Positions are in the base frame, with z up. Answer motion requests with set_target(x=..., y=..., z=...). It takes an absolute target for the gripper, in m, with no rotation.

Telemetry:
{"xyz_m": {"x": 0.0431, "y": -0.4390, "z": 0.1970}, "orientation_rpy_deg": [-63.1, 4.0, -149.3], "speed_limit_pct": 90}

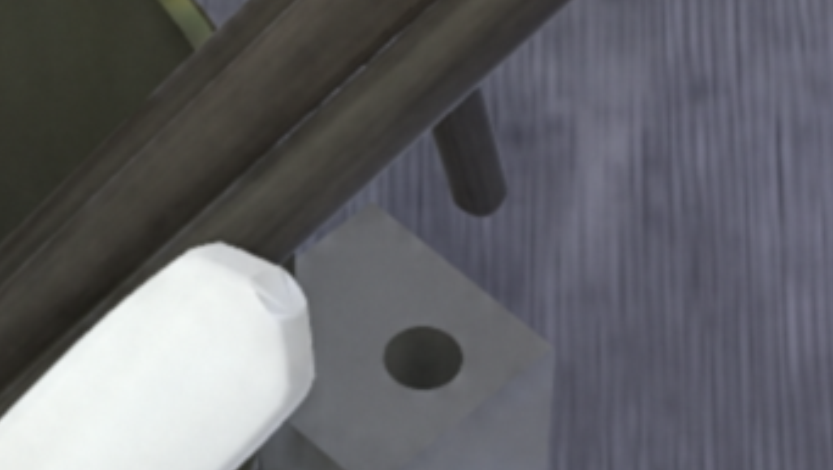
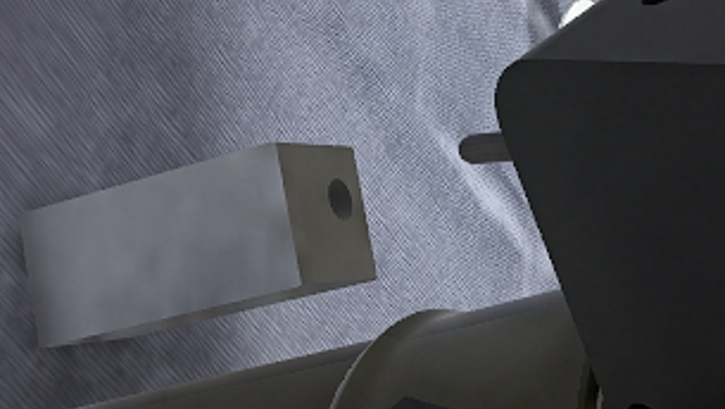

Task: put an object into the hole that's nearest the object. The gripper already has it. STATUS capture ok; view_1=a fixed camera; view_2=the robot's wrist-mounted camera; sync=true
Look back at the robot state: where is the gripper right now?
{"x": 0.0431, "y": -0.4390, "z": 0.1970}

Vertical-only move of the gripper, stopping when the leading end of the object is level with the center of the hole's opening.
set_target(x=0.0431, y=-0.4390, z=0.1765)

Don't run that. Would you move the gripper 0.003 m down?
set_target(x=0.0431, y=-0.4390, z=0.1940)
